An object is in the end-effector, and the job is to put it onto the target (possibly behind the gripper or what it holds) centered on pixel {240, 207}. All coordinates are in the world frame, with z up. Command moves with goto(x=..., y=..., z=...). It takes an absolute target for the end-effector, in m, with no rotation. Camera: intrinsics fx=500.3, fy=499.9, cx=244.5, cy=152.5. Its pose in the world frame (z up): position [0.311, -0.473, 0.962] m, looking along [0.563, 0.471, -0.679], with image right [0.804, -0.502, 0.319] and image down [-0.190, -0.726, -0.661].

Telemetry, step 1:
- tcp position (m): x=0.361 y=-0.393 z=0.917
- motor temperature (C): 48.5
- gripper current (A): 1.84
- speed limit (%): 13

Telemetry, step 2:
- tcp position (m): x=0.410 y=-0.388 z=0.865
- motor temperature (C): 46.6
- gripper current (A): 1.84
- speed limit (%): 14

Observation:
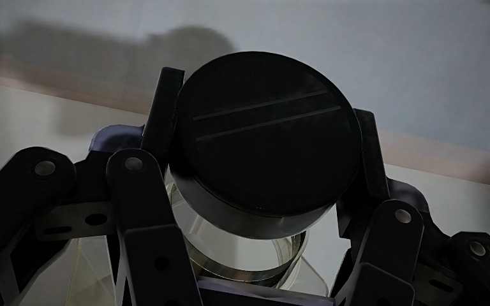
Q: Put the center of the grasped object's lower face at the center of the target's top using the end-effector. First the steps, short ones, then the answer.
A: Now at x=0.410 y=-0.388 z=0.865
Move by x=-0.003 y=-0.006 z=-0.017
x: 0.410 - 0.003 = 0.407
y: -0.388 - 0.006 = -0.394
z: 0.865 - 0.017 = 0.848
Final answer: goto(x=0.407, y=-0.394, z=0.848)
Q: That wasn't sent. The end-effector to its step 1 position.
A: goto(x=0.361, y=-0.393, z=0.917)
